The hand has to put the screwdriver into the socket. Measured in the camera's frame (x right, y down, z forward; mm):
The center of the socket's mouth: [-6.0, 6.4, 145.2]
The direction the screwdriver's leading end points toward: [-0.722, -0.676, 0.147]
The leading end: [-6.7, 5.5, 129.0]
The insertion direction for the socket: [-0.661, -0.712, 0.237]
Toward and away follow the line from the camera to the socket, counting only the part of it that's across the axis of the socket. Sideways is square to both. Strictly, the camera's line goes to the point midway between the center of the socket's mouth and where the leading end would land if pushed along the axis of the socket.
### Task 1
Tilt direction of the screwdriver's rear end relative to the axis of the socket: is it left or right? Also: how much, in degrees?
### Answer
right, 4 degrees

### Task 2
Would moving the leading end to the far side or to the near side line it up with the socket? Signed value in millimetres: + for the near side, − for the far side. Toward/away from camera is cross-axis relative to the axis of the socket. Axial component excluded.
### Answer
-16.0

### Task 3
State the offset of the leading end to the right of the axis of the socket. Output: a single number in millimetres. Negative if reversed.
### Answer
-0.9

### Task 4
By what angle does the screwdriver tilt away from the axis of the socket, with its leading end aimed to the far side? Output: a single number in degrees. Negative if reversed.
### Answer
-5
